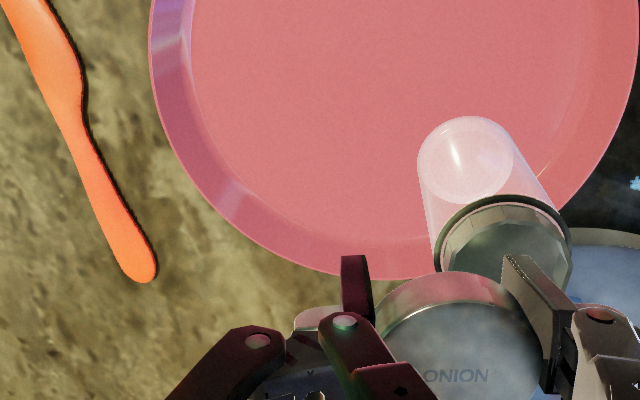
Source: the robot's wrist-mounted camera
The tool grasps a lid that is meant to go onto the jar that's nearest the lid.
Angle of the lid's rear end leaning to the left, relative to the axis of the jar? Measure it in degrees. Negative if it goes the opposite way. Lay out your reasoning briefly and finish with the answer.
Leading end at (444, 341)
10 mm back along its center line: (452, 367)
If it were straight, that would be at (448, 368)
The difference has a component of 3.7 px to the right
At about 4.07 px/mm, that's 3.7 / 4.07 = 0.9 mm
Its rear end leans asin(0.9 / 10) = 5° that way, so its leading end points to the left
Final answer: -5
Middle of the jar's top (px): (508, 272)
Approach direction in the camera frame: [0.08, -0.45, 0.89]
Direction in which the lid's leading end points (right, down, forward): [-0.01, -0.41, 0.91]
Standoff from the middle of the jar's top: 29.2 mm
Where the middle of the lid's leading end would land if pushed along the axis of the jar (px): (433, 278)
